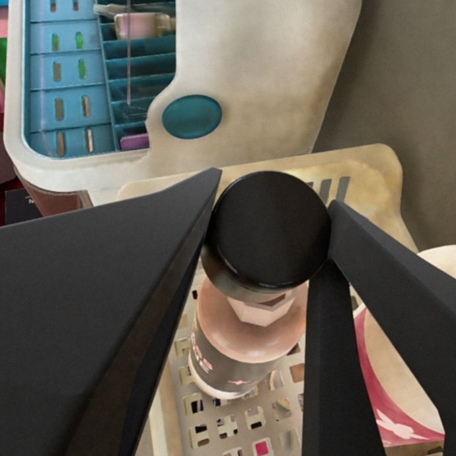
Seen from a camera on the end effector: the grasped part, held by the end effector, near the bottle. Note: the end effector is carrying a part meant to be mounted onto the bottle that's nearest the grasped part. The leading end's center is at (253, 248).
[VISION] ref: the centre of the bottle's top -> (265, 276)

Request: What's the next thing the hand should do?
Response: Tilt the part's top 7 degrees left and 9 degrees away from the camera, pivoting on its leading end. Shift the part 5.4 mm right and 4.9 mm away from the camera. Then slide it straight on.
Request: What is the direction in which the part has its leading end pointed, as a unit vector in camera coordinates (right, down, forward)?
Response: [-0.23, 0.38, 0.90]
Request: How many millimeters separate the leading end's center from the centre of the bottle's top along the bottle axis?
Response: 26.6 mm
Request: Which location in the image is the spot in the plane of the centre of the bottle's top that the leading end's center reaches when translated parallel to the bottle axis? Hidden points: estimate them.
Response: (244, 286)
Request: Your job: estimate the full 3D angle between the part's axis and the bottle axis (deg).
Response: 12 degrees
